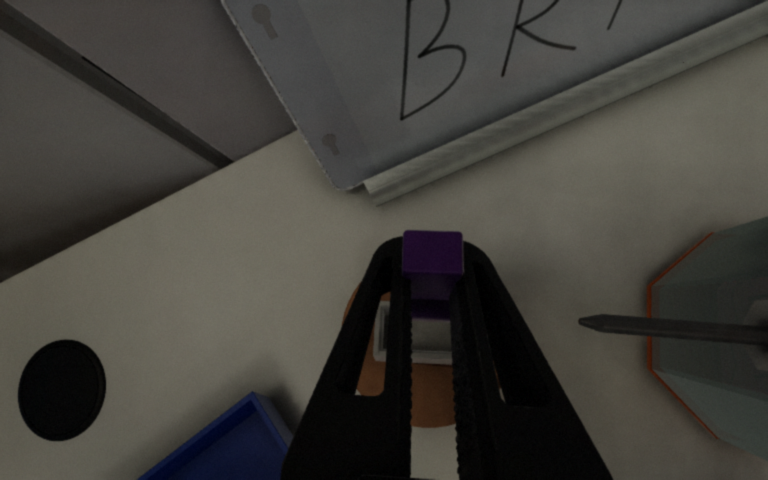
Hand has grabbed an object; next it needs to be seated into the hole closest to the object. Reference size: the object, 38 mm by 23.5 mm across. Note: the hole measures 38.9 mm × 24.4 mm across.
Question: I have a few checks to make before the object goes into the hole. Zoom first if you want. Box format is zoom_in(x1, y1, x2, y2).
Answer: zoom_in(270, 150, 600, 480)
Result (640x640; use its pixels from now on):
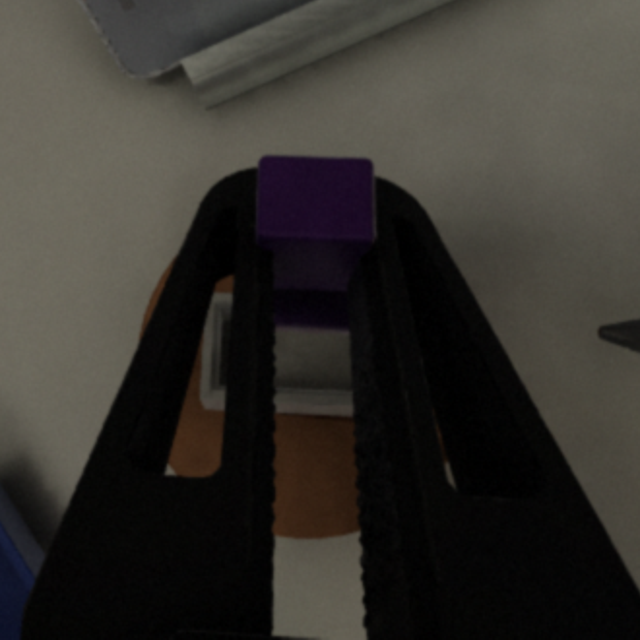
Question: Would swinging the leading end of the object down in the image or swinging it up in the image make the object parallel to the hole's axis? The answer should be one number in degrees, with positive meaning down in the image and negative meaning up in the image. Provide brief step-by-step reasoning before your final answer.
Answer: Leading end at (289, 361)
50 mm back along its center line: (298, 309)
If it were straight, that would be at (269, 376)
The difference has a component of 66.8 px up in the image
At about 5.82 px/mm, that's 66.8 / 5.82 = 11.5 mm
Its rear end leans asin(11.5 / 50) = 13° that way, so its leading end points down in the image
Final answer: -13
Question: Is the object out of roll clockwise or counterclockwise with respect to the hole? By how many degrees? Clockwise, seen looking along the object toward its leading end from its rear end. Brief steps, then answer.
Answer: Across its leading end, its midline runs from (207, 358) to (373, 365)
Matched to the hole, that would run from (207, 353) to (373, 370)
So it's rolled about 4° counterclockwise
Final answer: counterclockwise, 4 degrees
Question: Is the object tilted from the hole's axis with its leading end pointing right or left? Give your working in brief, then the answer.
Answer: Leading end at (289, 361)
50 mm back along its center line: (298, 309)
If it were straight, that would be at (269, 376)
The difference has a component of 29.1 px right
At about 5.71 px/mm, that's 29.1 / 5.71 = 5.1 mm
Its rear end leans asin(5.1 / 50) = 6° that way, so its leading end points left
Final answer: left
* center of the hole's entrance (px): (300, 363)
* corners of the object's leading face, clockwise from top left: (209, 309), (372, 315), (374, 417), (204, 409)
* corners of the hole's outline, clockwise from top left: (223, 303), (387, 318), (380, 425), (214, 406)
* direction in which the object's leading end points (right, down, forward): [0.04, 0.38, 0.92]
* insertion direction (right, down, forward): [0.15, 0.16, 0.98]
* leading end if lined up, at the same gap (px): (298, 364)
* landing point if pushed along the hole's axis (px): (292, 360)
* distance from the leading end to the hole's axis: 2.0 mm
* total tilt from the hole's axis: 15 degrees
